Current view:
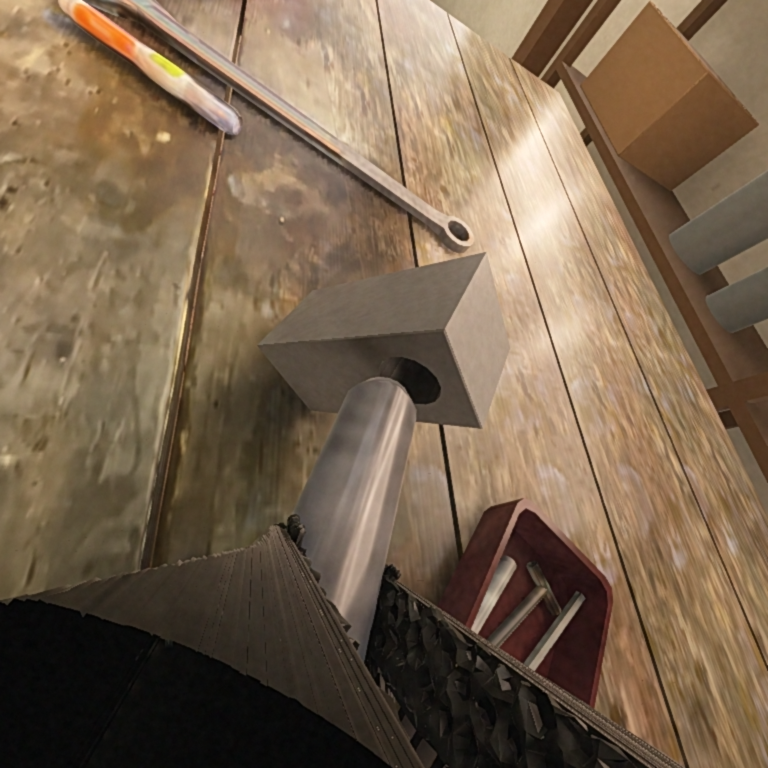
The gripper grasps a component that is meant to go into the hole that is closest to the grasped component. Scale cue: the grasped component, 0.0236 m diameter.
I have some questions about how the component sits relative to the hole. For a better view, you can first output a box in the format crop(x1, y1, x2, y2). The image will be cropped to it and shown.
crop(140, 300, 510, 670)
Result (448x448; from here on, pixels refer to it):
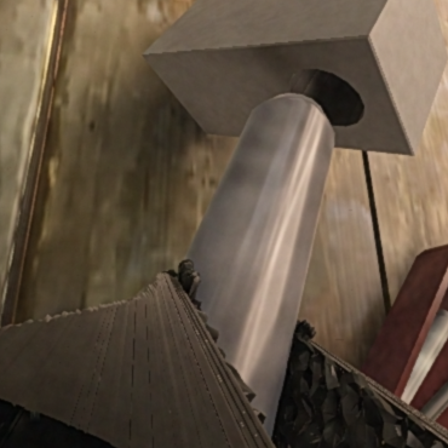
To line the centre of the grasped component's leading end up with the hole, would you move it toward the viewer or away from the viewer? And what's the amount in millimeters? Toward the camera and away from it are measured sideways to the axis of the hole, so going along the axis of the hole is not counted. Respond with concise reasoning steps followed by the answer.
Leading end at [297, 112], hole at [325, 99]
Gap along the axis ≈ 12.7 mm
Pushed straight in, it lands at [315, 82]
Its miss has a component of 9.9 px toward the viewer
Scale that way ≈ 1.99 px/mm
Offset = 9.9 / 1.99 = 5.0 mm
Final answer: 5.0 mm away
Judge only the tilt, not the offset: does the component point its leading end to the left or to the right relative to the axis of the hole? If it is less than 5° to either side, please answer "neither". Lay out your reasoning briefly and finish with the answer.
Leading end at [297, 112]
50 mm back along its center line: [238, 290]
If it were straight, that would be at [194, 284]
The difference has a component of 40.4 px to the right
At about 5.01 px/mm, that's 40.4 / 5.01 = 8.1 mm
Its rear end leans asin(8.1 / 50) = 9° that way, so its leading end points to the left
Final answer: Left
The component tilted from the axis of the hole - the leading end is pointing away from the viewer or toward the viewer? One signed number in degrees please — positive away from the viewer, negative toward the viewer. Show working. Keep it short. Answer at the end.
If it were straight, the component would be seen about 57° from end-on
It's seen about 45° from end-on
Its rear end leans 57 - 45 = 12° toward the viewer, so its leading end points away from the viewer
Final answer: 12
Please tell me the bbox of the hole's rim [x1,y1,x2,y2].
[289, 68, 364, 126]
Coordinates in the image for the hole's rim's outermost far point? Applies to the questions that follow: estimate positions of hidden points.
[314, 118]
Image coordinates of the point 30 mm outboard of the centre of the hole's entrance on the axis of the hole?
[281, 178]
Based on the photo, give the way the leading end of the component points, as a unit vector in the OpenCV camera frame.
[0.23, -0.66, 0.72]
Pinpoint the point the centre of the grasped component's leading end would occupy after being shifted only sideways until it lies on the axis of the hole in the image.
[308, 129]
